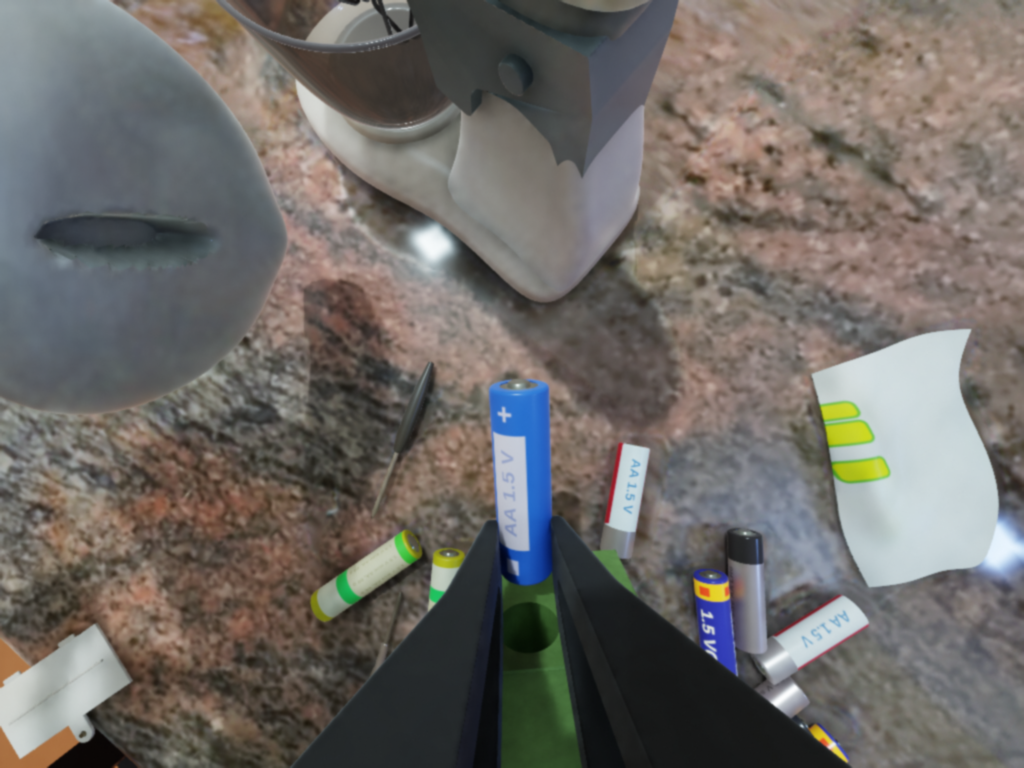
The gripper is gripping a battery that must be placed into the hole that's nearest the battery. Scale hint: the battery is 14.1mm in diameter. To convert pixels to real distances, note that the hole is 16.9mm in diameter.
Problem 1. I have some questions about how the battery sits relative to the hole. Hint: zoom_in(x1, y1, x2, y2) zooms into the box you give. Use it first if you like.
zoom_in(350, 340, 740, 730)
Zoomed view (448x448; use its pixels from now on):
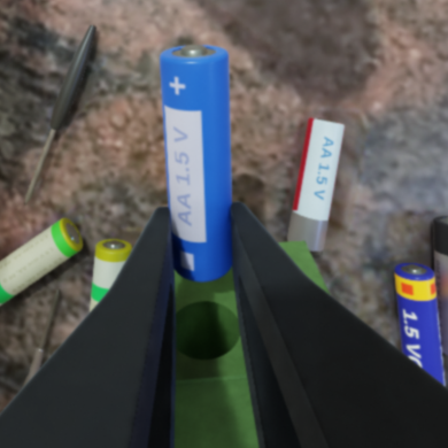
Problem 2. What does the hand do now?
It's lined up and straight, so guide it straight in.
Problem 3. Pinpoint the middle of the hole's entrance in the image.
(204, 328)
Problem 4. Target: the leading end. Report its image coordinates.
(202, 262)
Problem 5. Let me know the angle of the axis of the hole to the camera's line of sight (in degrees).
45 degrees
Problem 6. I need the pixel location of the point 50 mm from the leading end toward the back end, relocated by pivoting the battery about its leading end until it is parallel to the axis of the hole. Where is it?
(191, 49)
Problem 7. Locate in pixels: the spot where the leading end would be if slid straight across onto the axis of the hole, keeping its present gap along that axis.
(201, 261)
